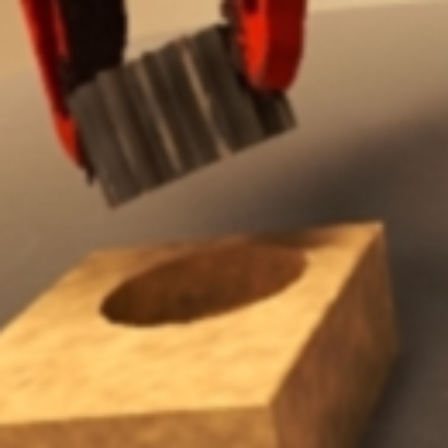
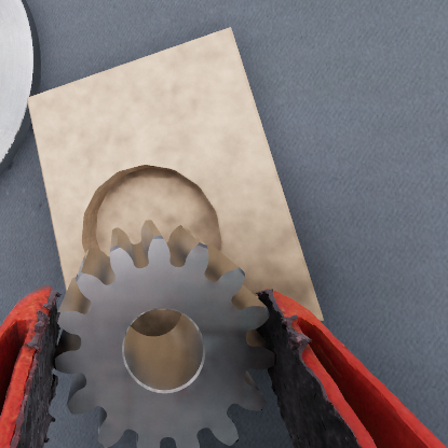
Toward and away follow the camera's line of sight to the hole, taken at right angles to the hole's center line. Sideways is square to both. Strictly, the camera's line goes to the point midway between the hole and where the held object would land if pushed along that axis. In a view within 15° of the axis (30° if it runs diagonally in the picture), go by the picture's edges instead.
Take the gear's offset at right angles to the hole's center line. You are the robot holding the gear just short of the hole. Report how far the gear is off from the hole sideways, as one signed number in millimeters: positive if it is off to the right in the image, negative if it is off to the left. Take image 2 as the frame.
+5.5 mm

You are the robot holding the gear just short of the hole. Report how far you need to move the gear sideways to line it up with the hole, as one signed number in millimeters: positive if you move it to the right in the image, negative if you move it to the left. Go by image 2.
-5.5 mm

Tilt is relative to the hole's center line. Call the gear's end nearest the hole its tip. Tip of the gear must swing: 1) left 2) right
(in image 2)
2

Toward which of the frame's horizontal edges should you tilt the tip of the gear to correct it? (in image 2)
Toward the bottom edge

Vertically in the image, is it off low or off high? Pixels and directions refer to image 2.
Low
